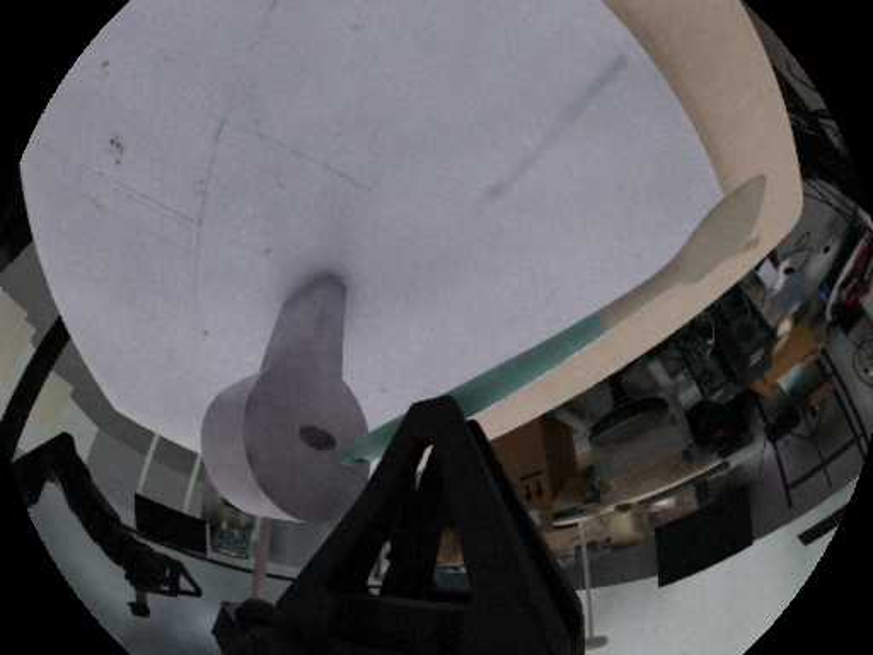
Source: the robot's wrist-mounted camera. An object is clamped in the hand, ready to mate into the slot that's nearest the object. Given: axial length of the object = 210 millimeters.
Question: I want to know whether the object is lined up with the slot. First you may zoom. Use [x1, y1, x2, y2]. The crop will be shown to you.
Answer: [250, 380, 430, 560]
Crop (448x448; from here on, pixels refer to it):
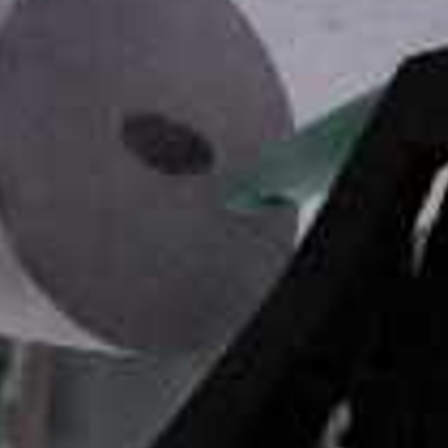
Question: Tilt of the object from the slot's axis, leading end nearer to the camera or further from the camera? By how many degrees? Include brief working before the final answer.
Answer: Leading end at (226, 201)
10 mm back along its center line: (273, 181)
If it were straight, that would be at (273, 196)
The difference has a component of 4.8 px further from the camera
At about 4.29 px/mm, that's 4.8 / 4.29 = 1.1 mm
Its rear end leans asin(1.1 / 10) = 6° that way, so its leading end points nearer to the camera
Final answer: Nearer, 6 deg
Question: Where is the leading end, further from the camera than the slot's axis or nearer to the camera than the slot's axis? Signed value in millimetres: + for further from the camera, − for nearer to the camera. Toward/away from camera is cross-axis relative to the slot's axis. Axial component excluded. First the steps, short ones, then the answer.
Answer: Leading end at (226, 201), slot at (169, 146)
Gap along the axis ≈ 7.1 mm
Pushed straight in, it lands at (196, 205)
Its miss has a component of 15.9 px further from the camera
Scale that way ≈ 4.42 px/mm
Offset = 15.9 / 4.42 = 3.6 mm
Final answer: 3.6
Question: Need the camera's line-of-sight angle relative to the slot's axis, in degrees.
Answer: 42 deg
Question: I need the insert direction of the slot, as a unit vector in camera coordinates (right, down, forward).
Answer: [-0.87, 0.33, 0.36]
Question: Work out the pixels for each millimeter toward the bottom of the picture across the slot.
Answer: 6.1
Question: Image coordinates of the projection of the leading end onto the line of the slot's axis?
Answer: (198, 140)
